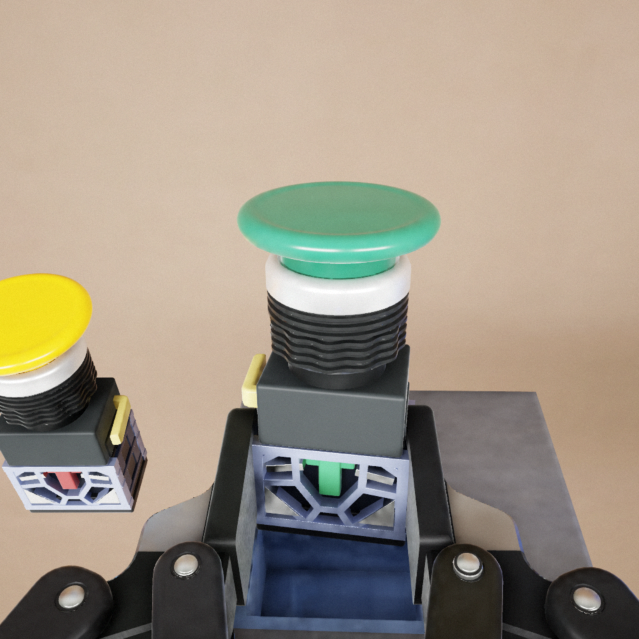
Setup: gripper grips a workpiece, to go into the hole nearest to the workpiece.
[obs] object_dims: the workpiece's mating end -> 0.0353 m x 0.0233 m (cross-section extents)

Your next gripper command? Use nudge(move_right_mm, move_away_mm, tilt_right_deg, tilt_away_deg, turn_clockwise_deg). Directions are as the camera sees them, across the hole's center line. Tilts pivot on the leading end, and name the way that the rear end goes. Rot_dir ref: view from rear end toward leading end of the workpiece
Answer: nudge(0.0, -9.4, -1, -8, -6)
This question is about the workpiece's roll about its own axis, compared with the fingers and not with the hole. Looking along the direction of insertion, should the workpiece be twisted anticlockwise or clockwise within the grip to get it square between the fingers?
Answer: anticlockwise
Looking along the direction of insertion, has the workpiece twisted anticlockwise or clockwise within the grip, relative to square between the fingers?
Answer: clockwise
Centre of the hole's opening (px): [336, 563]
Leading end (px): [335, 507]
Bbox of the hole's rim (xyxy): [245, 514, 426, 621]
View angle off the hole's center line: 36°
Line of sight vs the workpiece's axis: 48°
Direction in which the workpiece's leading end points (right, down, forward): [0.00, 0.89, 0.45]
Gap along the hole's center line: 9 mm
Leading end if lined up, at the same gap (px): [336, 539]
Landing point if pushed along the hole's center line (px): [336, 531]
